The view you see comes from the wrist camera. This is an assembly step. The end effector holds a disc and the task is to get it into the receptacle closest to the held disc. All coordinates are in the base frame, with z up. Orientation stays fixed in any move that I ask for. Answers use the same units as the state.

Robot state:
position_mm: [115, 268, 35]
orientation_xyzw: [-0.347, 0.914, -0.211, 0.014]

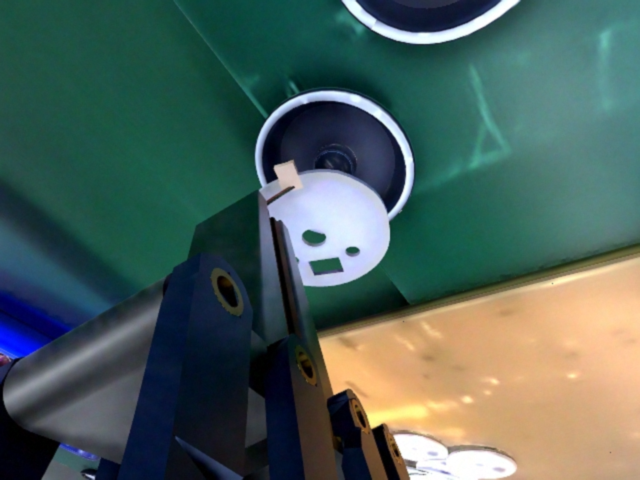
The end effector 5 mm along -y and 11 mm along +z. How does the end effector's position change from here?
[0, -5, 11]
